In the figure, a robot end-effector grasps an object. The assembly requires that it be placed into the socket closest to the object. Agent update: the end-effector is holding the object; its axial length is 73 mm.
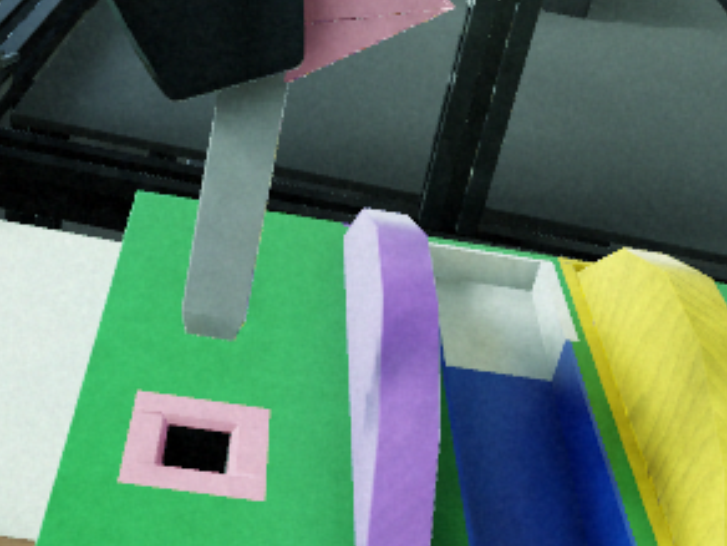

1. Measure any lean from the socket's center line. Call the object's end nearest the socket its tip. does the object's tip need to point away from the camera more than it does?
yes
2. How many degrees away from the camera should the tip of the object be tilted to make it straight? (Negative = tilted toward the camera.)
14°
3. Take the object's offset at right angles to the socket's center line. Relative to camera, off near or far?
Near
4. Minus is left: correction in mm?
1 mm
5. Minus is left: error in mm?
-1 mm
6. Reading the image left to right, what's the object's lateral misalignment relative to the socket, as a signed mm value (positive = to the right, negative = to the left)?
-1 mm
